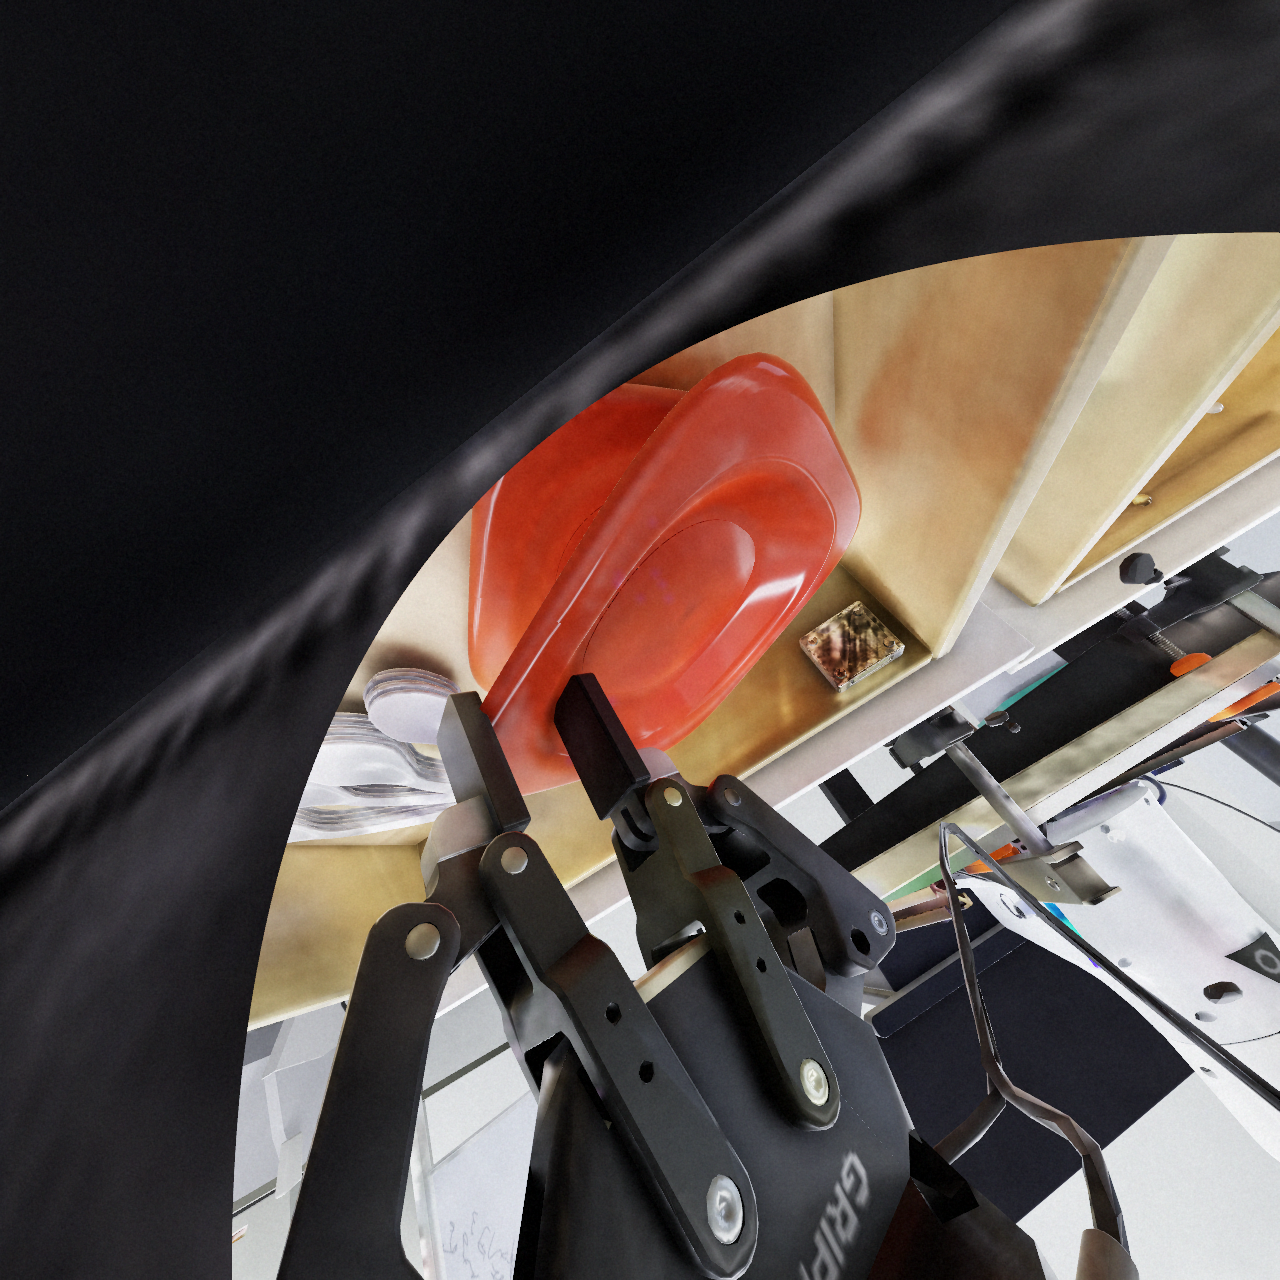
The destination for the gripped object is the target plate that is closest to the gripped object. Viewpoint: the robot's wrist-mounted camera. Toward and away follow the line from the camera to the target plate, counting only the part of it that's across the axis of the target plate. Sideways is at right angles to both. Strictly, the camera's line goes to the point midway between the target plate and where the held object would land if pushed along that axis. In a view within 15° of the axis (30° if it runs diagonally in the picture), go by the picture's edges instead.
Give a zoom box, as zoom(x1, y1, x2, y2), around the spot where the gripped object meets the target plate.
zoom(280, 120, 960, 800)
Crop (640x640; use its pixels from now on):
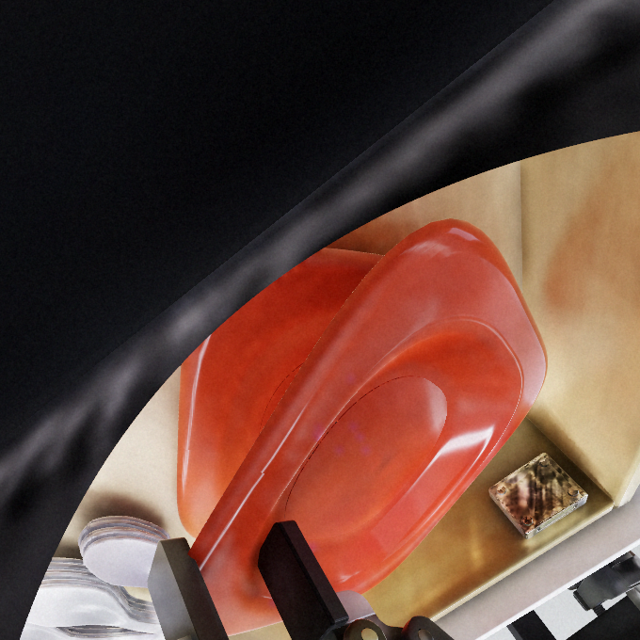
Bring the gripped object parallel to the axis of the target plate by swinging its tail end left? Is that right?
Yes
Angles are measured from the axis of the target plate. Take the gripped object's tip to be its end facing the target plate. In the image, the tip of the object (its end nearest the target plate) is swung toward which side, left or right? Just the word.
left
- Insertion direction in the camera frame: [-0.43, -0.73, 0.53]
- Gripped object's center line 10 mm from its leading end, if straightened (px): (383, 483)
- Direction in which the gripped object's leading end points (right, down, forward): [-0.61, -0.64, 0.46]
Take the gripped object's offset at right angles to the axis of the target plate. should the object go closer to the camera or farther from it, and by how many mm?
farther from the camera, 21 mm
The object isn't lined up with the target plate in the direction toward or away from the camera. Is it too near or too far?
Too near
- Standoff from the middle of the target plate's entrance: 35 mm
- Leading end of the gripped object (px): (370, 465)
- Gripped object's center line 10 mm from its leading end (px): (387, 481)
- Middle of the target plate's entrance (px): (350, 435)
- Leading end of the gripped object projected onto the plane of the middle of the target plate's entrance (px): (333, 410)
